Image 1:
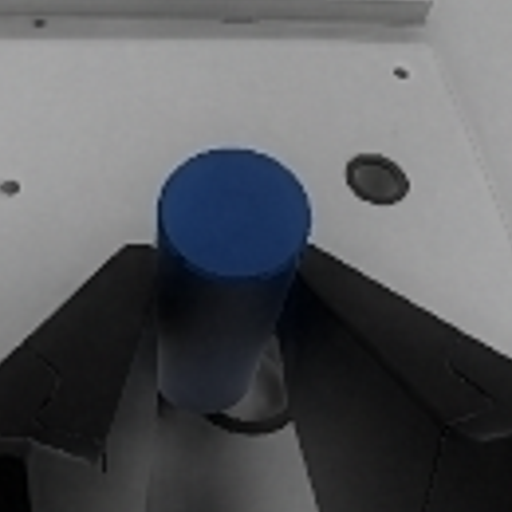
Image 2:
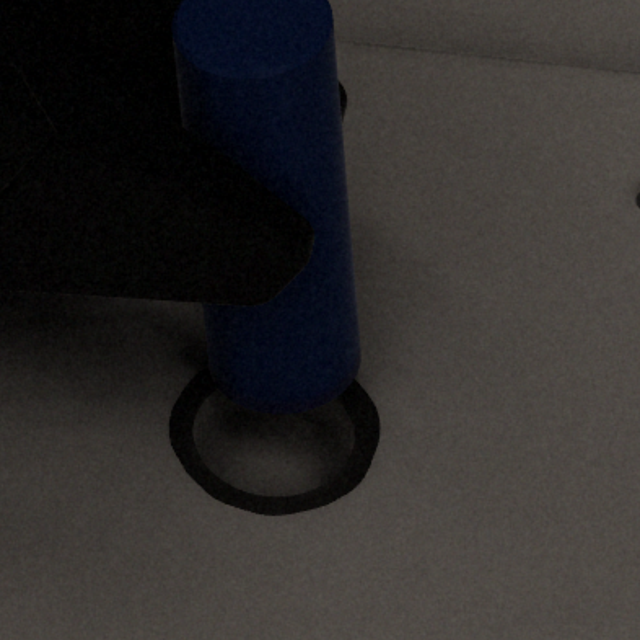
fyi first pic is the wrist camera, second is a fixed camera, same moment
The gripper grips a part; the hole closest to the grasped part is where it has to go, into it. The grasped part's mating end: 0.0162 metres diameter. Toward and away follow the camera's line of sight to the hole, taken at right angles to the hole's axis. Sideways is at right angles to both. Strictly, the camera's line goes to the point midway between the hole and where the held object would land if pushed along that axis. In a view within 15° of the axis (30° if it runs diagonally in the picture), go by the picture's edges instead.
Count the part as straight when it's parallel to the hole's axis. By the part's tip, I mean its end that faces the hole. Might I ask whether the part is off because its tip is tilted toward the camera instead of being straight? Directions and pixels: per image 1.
No
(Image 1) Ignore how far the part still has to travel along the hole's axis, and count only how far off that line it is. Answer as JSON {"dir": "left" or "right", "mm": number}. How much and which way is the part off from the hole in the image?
{"dir": "left", "mm": 6.8}
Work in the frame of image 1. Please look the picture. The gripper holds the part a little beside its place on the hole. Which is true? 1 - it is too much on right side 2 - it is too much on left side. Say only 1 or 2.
2
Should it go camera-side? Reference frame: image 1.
No.
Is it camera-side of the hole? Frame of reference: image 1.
Yes.
